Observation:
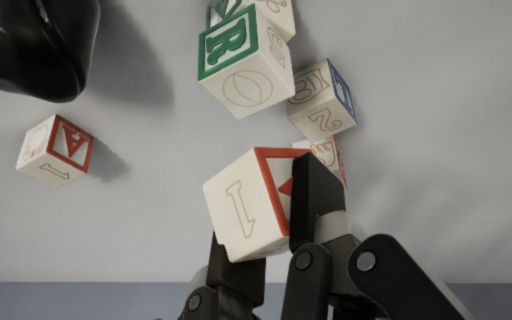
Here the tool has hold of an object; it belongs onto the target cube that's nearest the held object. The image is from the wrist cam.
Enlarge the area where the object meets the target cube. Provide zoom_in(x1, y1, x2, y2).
zoom_in(70, 0, 360, 290)
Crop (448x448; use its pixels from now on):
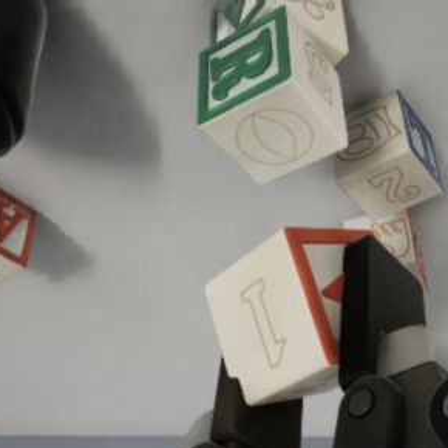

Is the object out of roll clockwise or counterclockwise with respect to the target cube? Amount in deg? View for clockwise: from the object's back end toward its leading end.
20 degrees counterclockwise

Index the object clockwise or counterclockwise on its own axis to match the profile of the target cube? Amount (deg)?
20 degrees clockwise

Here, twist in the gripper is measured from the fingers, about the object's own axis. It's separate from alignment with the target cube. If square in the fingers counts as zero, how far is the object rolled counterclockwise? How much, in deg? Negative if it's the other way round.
11

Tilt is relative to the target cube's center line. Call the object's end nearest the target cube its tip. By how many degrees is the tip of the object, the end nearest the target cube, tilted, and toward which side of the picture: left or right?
14° to the left

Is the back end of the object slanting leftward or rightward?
It slants rightward.

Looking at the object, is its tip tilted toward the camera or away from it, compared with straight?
toward

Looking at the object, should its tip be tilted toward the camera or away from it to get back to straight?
away
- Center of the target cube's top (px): (274, 137)
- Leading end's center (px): (287, 256)
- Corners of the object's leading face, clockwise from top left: (200, 285), (283, 224), (374, 227), (291, 281)
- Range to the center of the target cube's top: 18.8 cm
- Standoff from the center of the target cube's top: 39.5 mm
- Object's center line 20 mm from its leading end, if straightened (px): (292, 332)
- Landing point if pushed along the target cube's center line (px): (280, 134)
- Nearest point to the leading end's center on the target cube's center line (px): (281, 259)
